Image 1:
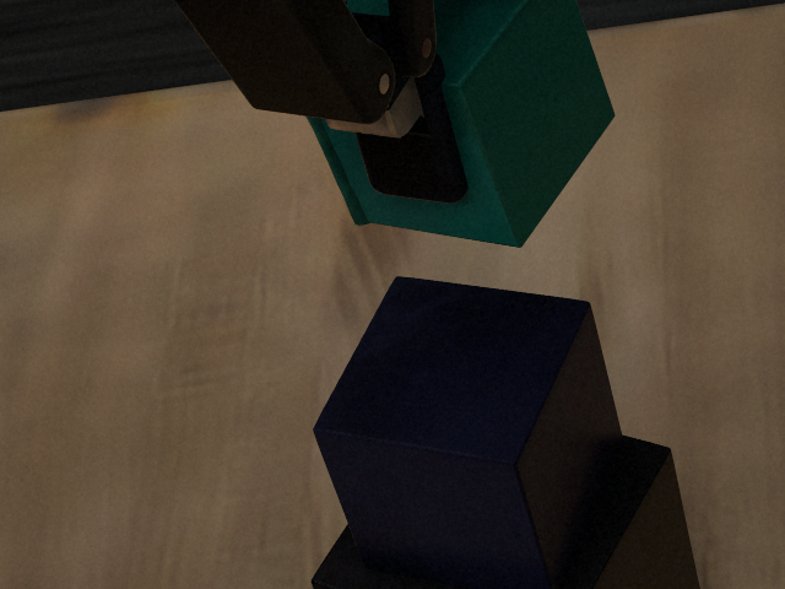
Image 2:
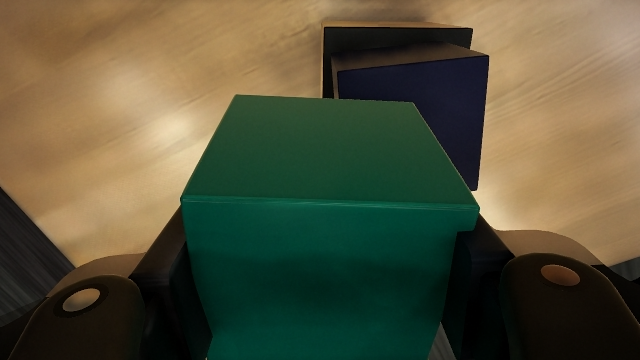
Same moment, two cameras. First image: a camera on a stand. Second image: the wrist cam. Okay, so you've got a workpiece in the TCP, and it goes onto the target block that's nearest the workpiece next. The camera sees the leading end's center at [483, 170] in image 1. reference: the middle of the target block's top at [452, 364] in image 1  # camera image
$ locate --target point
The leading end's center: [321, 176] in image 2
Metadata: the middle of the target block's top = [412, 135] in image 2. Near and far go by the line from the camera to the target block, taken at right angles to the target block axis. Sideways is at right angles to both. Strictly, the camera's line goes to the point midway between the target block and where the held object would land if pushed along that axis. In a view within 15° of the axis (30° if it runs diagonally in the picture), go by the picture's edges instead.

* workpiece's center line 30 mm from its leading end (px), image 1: [442, 65]
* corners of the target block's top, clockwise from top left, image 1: [394, 273], [592, 299], [515, 464], [309, 430]
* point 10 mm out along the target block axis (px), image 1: [442, 333]
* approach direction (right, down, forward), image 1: [0.23, 0.70, 0.68]
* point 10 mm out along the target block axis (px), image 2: [420, 145]
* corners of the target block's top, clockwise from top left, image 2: [335, 70], [491, 54], [478, 192], [346, 204]
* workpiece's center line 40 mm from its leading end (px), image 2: [325, 287]
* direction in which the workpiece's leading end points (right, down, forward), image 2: [-0.02, -0.53, 0.85]
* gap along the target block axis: 29.3 mm
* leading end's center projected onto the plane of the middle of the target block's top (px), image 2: [319, 141]
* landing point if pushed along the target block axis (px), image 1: [508, 263]
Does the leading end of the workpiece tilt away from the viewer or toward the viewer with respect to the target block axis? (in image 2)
toward
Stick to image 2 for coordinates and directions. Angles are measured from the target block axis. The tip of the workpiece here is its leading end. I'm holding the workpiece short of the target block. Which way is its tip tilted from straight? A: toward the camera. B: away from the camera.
A
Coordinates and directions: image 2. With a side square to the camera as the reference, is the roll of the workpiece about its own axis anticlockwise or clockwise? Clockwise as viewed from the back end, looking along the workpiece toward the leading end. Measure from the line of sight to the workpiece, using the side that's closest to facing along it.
clockwise
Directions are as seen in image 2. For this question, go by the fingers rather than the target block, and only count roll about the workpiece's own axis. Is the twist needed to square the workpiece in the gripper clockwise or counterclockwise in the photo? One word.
counterclockwise
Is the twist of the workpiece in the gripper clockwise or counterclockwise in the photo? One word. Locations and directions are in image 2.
clockwise
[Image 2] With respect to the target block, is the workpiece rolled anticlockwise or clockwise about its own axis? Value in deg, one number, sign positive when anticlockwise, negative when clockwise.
-9
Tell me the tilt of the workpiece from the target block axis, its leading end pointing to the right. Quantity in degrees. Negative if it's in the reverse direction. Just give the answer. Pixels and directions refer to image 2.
3
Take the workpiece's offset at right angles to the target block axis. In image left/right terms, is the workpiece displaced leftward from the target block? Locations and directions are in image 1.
No
